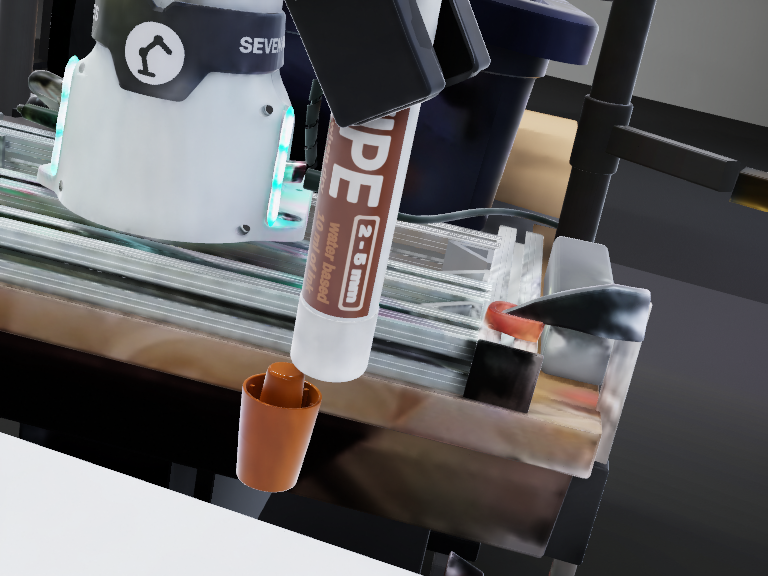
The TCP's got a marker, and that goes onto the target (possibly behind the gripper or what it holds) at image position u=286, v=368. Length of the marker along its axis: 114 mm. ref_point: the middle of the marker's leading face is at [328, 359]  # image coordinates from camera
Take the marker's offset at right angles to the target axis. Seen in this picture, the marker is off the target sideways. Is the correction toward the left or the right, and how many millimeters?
Toward the left, 9.1 mm

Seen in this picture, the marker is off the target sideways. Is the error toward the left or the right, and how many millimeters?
Toward the right, 9.1 mm

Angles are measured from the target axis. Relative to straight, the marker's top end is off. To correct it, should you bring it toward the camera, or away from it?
away

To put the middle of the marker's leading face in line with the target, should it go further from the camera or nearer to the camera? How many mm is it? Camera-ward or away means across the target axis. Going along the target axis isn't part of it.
further, 0.4 mm

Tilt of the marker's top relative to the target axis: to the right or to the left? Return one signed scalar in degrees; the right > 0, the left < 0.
-1
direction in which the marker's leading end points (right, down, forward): [-0.18, 0.85, 0.50]
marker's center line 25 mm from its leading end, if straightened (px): [349, 258]
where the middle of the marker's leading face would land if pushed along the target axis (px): [325, 376]
